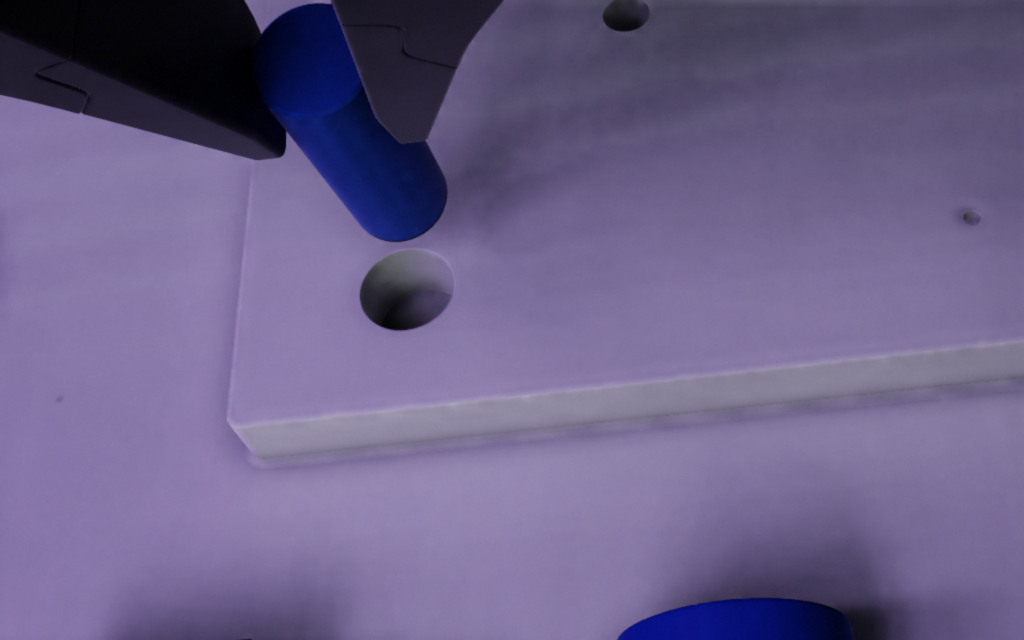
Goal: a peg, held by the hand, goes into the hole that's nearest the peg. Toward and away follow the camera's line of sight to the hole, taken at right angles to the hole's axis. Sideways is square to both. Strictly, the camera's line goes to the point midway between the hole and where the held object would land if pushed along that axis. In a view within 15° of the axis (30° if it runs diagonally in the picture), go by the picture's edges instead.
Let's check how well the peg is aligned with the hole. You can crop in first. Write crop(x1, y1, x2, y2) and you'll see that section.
crop(190, 0, 660, 470)
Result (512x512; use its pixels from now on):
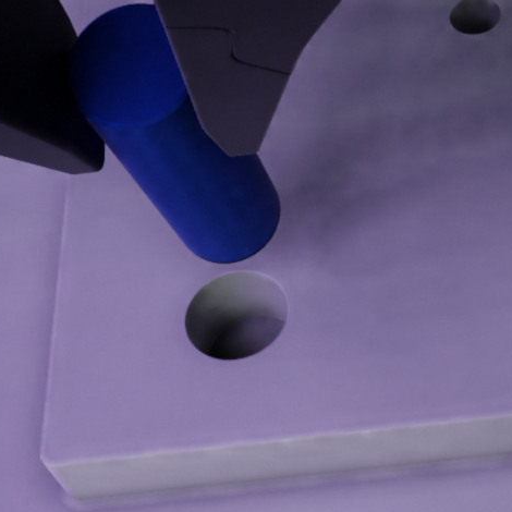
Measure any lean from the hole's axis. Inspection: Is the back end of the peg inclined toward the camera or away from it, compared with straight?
The back end is inclined 15° toward the camera.
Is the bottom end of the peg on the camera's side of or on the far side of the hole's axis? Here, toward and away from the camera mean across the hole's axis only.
Far side
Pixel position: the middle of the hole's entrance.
(236, 314)
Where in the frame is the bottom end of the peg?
(228, 214)
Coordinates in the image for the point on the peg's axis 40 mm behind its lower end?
(153, 98)
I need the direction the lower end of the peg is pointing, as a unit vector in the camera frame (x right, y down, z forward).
[0.14, 0.26, 0.96]
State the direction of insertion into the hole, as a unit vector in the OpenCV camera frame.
[0.16, 0.52, 0.84]
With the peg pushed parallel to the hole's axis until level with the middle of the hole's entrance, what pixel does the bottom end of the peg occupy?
(256, 282)
